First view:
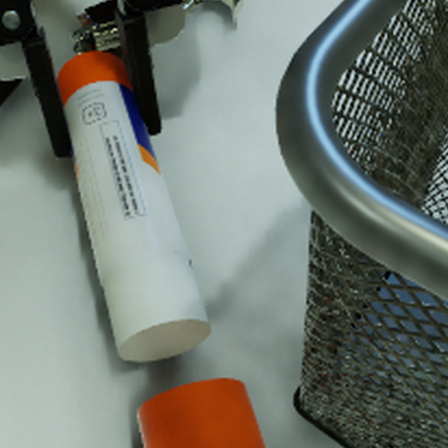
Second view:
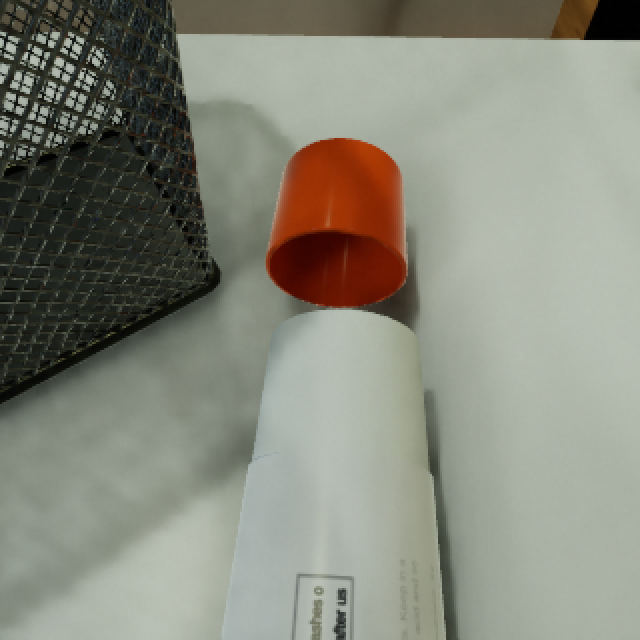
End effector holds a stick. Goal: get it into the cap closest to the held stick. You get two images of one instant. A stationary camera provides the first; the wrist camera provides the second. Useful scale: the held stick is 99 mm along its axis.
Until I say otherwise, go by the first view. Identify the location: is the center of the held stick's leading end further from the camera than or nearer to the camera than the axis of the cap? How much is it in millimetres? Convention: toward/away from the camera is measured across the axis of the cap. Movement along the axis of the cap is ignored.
1.8 mm nearer

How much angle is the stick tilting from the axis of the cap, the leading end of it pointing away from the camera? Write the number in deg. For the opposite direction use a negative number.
+1

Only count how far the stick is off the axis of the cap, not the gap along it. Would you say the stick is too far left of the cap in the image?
Yes

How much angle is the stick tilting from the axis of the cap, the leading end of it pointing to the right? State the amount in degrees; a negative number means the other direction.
+1
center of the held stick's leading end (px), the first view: [165, 341]
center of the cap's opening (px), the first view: [191, 400]
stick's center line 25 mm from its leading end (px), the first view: [142, 259]
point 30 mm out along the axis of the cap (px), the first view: [162, 293]
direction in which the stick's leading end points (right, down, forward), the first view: [0.23, 0.82, -0.52]
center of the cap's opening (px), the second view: [335, 273]
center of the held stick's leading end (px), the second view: [344, 347]
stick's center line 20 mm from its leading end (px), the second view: [339, 482]
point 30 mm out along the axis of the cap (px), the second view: [322, 441]
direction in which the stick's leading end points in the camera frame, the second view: [0.06, -0.74, 0.67]
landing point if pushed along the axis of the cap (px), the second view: [349, 269]
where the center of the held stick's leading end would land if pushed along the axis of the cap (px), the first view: [180, 400]

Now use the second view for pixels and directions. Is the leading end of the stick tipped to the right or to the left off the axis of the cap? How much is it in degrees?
1° left
